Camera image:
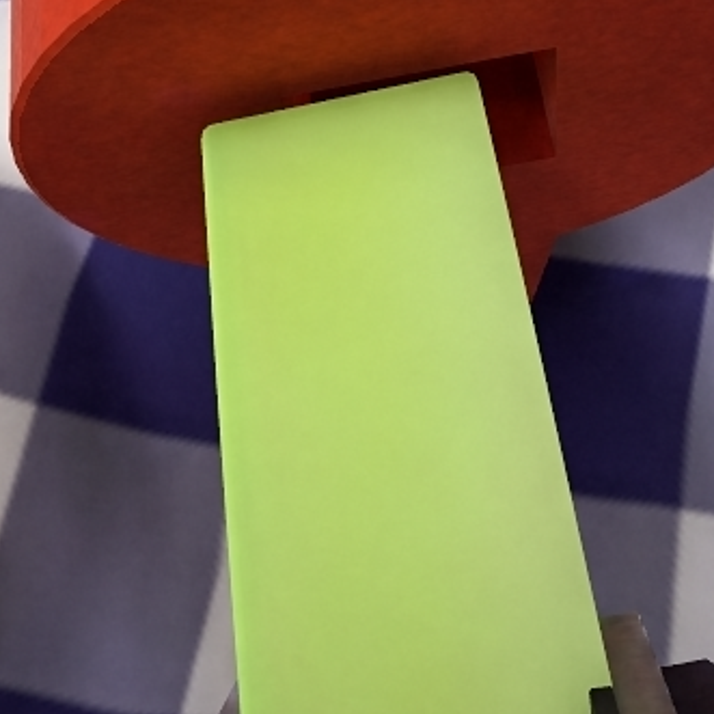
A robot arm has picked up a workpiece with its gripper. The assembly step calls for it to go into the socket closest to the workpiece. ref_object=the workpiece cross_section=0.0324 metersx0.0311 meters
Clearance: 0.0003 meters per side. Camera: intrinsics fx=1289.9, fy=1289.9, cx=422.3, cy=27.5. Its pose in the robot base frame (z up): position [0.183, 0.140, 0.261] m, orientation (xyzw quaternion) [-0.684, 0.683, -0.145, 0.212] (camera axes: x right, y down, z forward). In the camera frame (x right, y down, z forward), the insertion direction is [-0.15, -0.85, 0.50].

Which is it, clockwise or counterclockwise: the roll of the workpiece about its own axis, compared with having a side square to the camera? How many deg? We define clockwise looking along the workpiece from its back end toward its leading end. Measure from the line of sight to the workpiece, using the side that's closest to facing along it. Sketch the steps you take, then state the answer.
Across its leading end, its midline runs from [236, 177] to [480, 128]
Square to the camera, that would run from [234, 172] to [481, 133]
So it's rolled about 5° counterclockwise
Final answer: counterclockwise, 5°

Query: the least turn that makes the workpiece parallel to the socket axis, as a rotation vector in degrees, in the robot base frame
[1, -5, -1]

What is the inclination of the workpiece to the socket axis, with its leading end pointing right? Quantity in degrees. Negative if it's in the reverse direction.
-1

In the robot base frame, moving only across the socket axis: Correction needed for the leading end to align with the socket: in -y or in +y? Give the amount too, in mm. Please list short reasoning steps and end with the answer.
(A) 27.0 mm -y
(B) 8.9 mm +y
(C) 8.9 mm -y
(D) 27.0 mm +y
Move right ≈ 9.2 mm, along [0.18, -0.98, -0.05]
Move away from the camera ≈ 3.0 mm, along [-0.01, 0.05, -1.00]
y: 9.2 × -0.98 + 3.0 × 0.05 = -8.9 mm
Final answer: C

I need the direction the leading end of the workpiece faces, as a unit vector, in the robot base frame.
[0.98, 0.19, -0.09]

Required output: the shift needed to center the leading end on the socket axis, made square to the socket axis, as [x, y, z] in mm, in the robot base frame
[1.6, -8.9, -3.4]

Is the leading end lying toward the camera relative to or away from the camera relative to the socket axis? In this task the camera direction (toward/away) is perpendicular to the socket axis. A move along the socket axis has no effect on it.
toward

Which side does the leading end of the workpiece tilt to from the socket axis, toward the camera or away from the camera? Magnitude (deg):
away, 5°

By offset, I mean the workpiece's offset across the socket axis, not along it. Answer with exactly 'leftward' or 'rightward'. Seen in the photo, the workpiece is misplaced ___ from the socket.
leftward
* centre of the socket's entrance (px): [429, 129]
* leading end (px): [358, 152]
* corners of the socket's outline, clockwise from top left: [277, 97], [555, 47], [557, 156], [322, 199]
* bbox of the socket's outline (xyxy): [277, 47, 557, 199]
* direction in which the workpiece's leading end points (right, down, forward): [-0.16, -0.80, 0.58]
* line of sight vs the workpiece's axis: 60°
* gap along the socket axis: 3.1 mm
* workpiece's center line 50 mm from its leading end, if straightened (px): [418, 584]
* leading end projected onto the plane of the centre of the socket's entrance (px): [355, 130]
